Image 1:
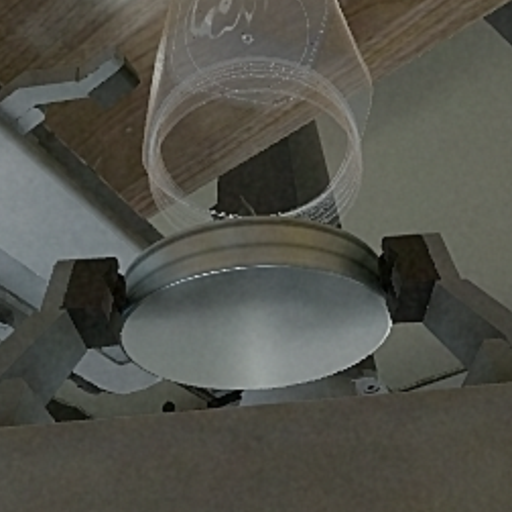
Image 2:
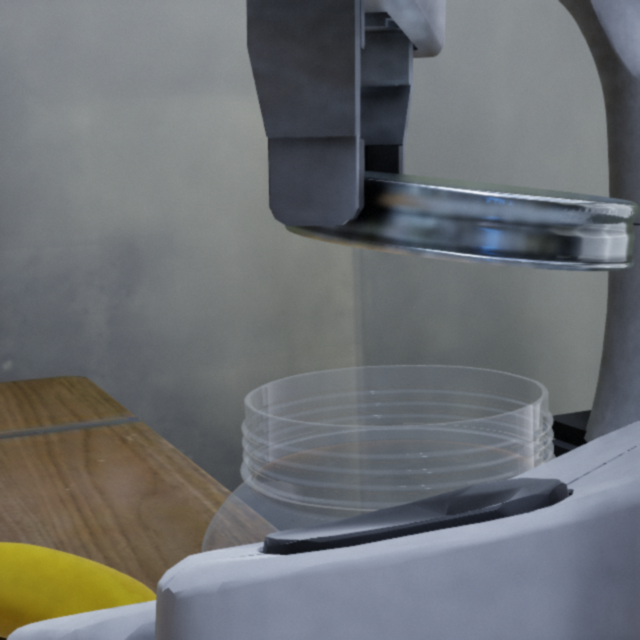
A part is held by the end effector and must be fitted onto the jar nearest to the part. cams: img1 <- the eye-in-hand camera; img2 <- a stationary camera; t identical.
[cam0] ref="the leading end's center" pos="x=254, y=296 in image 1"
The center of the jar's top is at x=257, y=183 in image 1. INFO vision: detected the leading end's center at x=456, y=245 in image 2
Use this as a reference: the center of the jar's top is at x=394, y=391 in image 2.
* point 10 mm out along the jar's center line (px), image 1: x=258, y=202
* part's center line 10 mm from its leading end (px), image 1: x=256, y=325
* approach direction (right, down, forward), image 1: [-0.06, -0.65, 0.76]
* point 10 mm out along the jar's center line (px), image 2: x=393, y=352
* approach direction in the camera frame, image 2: [0.04, 0.99, 0.14]
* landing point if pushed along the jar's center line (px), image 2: x=459, y=394
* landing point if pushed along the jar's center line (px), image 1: x=250, y=217
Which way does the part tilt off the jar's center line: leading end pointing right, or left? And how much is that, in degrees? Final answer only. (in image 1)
0.3 deg left
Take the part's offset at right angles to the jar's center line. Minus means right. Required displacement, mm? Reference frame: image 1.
-3.2 mm
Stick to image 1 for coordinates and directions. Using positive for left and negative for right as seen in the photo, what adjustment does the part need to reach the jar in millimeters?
-3.2 mm
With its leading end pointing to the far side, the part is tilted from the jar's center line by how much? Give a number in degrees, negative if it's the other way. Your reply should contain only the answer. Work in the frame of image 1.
-8.0
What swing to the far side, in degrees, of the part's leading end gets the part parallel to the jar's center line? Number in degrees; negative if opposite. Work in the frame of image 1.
8.0
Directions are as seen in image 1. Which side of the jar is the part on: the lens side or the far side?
the far side
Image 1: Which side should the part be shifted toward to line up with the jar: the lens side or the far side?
the lens side
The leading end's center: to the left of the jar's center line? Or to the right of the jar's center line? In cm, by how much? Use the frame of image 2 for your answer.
1.61 cm right
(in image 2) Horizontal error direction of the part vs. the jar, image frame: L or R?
R
